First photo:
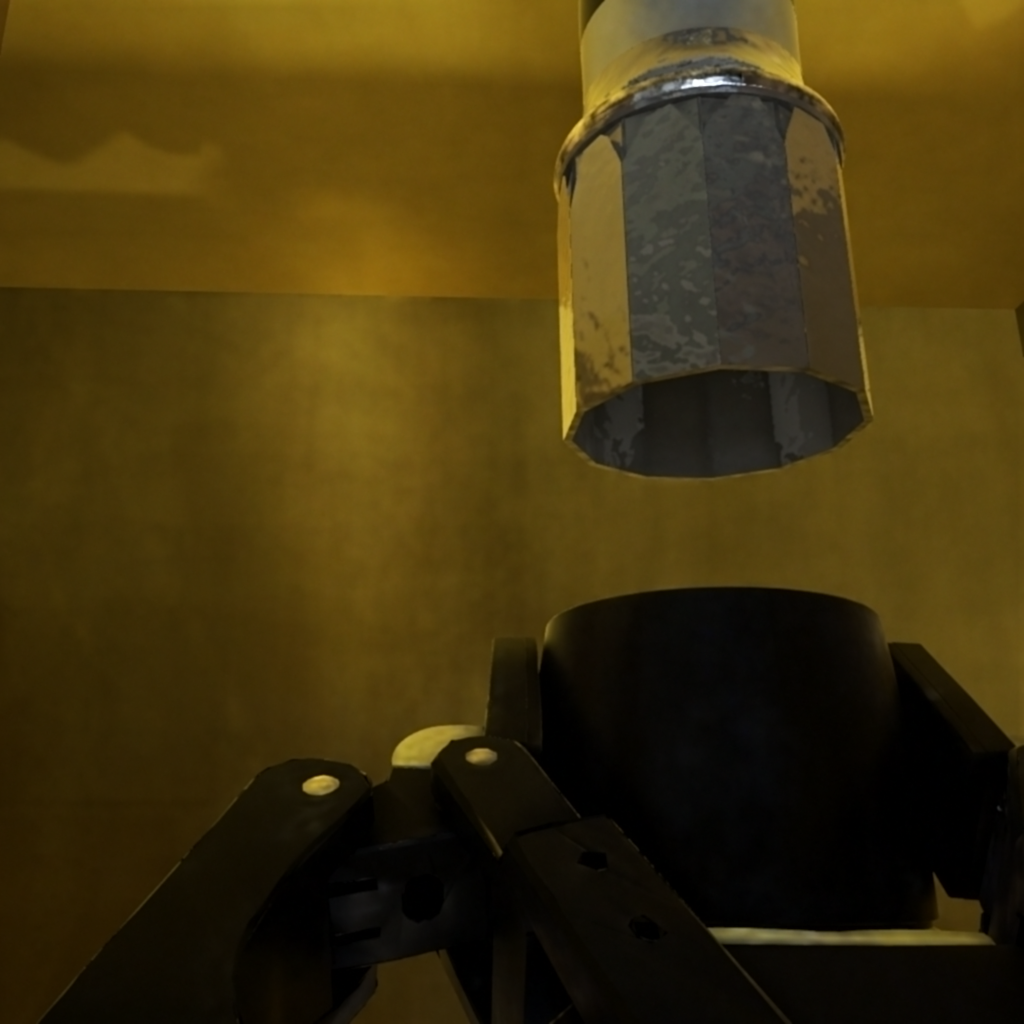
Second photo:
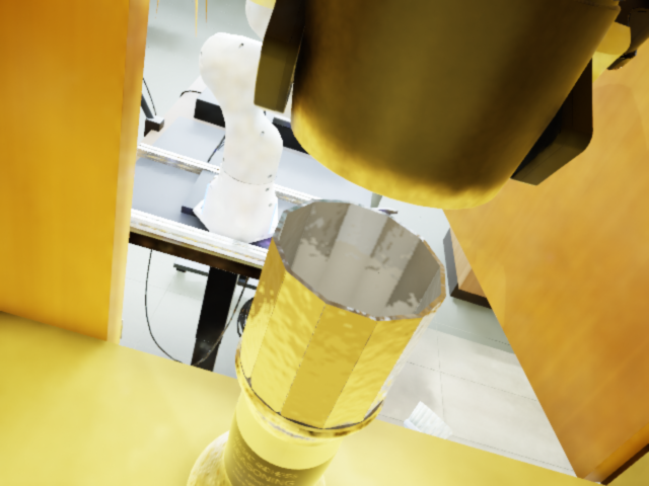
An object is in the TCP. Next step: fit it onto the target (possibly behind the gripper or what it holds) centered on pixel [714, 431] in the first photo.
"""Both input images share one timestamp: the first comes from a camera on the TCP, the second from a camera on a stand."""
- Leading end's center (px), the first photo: (708, 624)
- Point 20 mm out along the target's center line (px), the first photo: (723, 547)
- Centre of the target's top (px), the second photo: (362, 252)
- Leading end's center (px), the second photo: (394, 148)
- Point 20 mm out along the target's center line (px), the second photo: (388, 193)
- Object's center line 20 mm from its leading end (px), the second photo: (427, 66)
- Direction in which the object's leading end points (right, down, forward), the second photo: [-0.27, 0.77, 0.58]
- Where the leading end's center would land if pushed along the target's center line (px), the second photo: (351, 251)
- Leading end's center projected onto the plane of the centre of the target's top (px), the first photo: (695, 433)
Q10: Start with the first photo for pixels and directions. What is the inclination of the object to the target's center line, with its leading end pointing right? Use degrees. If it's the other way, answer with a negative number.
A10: 1
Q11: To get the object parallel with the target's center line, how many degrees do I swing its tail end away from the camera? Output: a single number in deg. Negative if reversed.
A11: 1
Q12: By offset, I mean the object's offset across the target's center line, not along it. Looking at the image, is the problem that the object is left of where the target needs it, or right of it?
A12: It's left of it.
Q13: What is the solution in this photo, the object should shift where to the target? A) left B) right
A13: B
